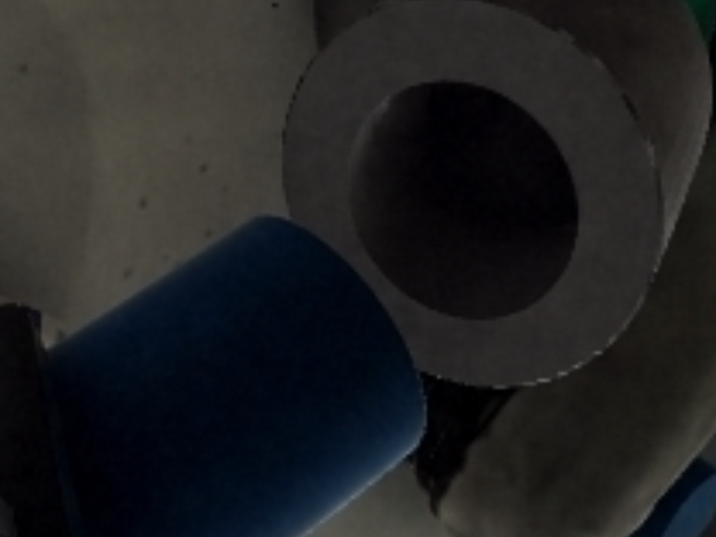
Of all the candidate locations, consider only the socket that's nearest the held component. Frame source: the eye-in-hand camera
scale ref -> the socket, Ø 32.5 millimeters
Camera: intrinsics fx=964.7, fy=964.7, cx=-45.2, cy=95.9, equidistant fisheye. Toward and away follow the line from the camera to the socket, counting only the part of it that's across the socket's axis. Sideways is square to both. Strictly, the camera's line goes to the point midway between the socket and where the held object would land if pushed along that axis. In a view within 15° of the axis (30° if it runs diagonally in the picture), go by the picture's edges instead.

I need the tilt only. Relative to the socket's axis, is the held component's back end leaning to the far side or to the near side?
far side

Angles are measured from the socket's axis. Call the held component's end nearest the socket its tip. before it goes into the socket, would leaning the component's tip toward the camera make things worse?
yes
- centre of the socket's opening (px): (457, 205)
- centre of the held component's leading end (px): (329, 335)
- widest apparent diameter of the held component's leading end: 283 px
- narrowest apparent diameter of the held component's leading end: 113 px
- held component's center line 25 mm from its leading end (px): (122, 480)
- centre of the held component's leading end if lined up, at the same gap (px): (330, 340)
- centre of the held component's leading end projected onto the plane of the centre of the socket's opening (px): (456, 201)
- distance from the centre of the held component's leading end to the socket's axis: 1 mm
